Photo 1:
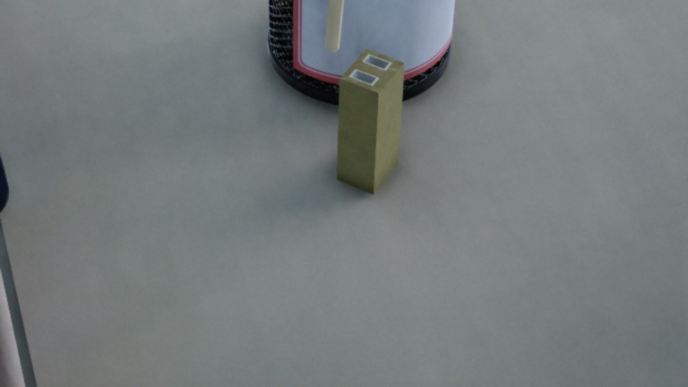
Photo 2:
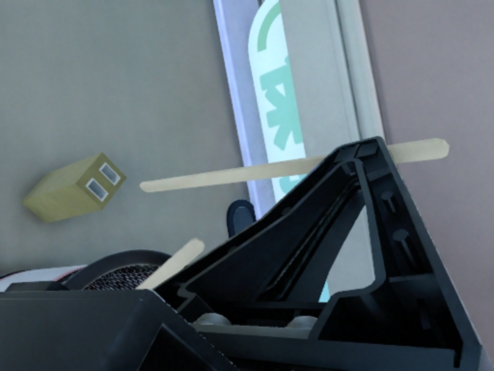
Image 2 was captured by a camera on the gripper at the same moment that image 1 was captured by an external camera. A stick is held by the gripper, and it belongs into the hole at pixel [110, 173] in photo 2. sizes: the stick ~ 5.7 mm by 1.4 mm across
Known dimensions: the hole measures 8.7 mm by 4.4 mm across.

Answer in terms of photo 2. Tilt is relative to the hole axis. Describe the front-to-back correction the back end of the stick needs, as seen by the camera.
Leaning away from the camera

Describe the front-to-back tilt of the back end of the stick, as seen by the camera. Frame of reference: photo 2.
Leaning toward the camera

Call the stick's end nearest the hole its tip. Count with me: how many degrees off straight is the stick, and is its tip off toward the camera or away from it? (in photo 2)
6 degrees, away from the camera.

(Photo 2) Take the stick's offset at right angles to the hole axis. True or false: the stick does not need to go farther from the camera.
True

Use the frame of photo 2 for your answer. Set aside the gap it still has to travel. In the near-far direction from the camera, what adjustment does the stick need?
Move it nearer the camera.

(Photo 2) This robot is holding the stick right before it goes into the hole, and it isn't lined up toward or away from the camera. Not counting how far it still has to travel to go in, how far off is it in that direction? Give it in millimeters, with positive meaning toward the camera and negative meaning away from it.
-9 mm

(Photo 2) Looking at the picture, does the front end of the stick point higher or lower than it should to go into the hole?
higher

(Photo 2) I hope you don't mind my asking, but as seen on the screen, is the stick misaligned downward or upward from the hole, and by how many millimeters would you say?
Downward, 11 mm

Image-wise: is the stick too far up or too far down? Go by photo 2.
Too far down
